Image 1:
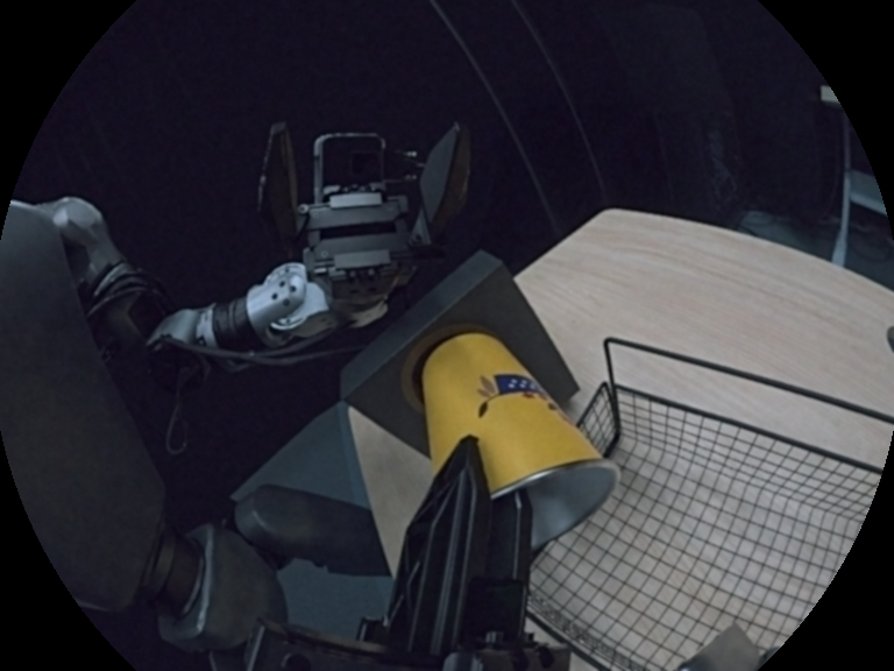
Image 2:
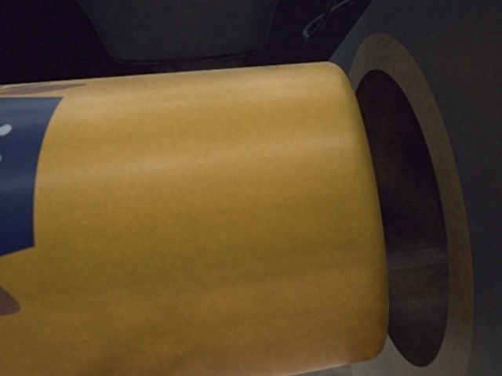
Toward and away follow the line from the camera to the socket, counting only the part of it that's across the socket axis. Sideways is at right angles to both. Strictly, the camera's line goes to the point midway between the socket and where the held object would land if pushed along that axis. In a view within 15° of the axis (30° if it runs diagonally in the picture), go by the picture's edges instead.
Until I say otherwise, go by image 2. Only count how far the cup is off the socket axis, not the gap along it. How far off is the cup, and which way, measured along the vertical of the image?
2.6 mm toward the top
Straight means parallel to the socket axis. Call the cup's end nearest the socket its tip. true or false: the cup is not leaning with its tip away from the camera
true
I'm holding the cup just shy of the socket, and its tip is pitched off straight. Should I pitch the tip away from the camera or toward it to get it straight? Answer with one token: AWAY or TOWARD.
AWAY
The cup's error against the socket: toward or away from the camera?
Toward
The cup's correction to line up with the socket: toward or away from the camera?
Away
